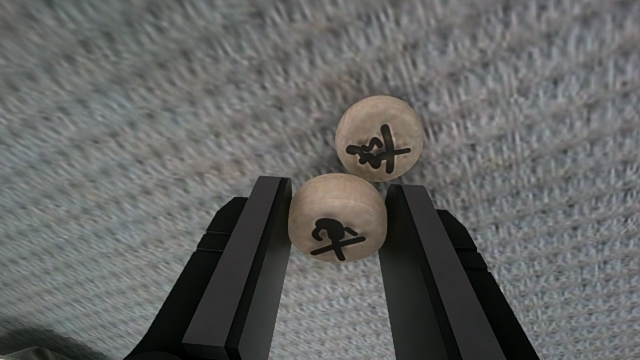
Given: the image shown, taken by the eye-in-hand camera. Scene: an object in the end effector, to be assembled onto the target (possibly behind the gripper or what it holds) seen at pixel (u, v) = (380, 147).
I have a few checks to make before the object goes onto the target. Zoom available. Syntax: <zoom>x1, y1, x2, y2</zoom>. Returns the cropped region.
<zoom>210, 30, 460, 280</zoom>
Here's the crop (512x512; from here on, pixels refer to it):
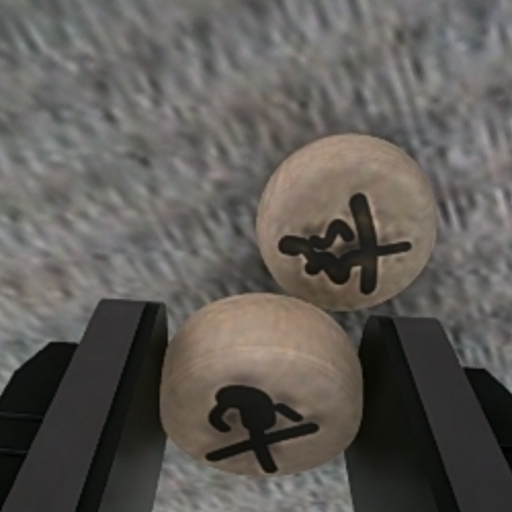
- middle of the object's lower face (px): (260, 358)
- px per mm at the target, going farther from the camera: 6.7
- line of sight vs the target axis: 25 degrees
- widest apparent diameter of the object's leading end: 184 px
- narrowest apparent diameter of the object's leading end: 127 px

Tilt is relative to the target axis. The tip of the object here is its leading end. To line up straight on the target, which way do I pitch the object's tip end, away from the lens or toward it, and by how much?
Away from the lens, 10°
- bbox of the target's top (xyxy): [262, 152, 439, 313]

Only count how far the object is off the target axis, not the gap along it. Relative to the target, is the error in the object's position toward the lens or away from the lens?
Away from the lens

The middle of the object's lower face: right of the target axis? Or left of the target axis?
left

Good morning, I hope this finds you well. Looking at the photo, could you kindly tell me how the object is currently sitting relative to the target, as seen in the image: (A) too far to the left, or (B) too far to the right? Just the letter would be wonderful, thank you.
A
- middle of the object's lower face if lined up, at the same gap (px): (361, 278)
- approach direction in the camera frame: [0.07, -0.51, 0.86]
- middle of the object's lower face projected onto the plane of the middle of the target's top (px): (261, 314)
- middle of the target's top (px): (348, 240)
